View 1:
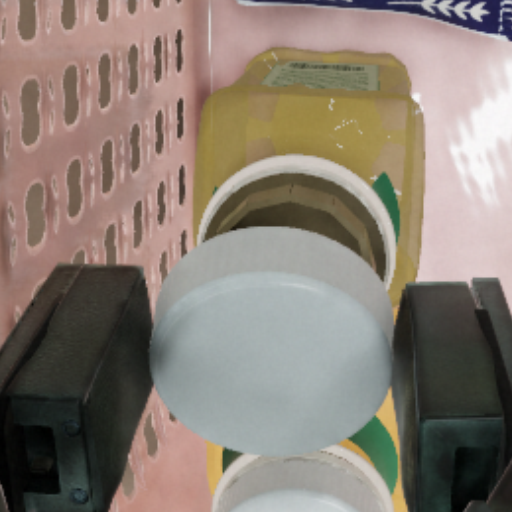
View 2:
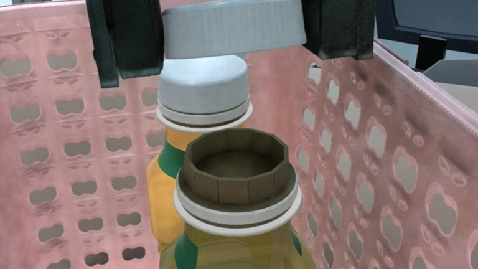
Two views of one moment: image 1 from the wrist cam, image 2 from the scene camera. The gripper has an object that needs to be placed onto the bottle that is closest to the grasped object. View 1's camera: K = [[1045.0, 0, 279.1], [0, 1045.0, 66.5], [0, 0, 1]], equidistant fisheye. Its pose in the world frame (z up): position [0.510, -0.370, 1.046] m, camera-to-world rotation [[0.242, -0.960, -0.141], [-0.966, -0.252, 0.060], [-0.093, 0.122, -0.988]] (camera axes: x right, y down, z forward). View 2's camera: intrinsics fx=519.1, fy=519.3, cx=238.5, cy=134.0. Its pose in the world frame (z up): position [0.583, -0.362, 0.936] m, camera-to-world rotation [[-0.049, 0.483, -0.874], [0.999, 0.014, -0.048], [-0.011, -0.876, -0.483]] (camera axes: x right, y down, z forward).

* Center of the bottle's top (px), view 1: [289, 276]
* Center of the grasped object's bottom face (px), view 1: [274, 323]
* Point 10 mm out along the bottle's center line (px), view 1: [284, 293]
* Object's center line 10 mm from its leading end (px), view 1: [270, 363]
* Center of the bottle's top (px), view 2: [236, 151]
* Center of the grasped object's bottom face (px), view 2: [235, 50]
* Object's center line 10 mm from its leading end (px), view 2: [231, 13]
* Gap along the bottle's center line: 34.4 mm
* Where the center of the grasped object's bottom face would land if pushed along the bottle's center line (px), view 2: [237, 157]
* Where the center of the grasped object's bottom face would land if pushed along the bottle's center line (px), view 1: [291, 260]
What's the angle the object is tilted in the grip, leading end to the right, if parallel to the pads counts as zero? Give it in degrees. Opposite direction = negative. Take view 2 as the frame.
1
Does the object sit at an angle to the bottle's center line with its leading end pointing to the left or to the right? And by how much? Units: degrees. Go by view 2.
6 degrees right
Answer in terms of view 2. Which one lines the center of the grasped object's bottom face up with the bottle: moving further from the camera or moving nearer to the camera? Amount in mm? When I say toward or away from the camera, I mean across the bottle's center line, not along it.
3.4 mm further
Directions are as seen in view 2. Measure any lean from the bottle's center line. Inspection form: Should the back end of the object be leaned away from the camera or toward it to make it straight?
The back end should be leaned 17° toward the camera.
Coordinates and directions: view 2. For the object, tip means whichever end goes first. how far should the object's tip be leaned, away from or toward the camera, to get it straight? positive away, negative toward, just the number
+17°
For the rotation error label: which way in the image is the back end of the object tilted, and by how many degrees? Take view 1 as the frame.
Right, 7°
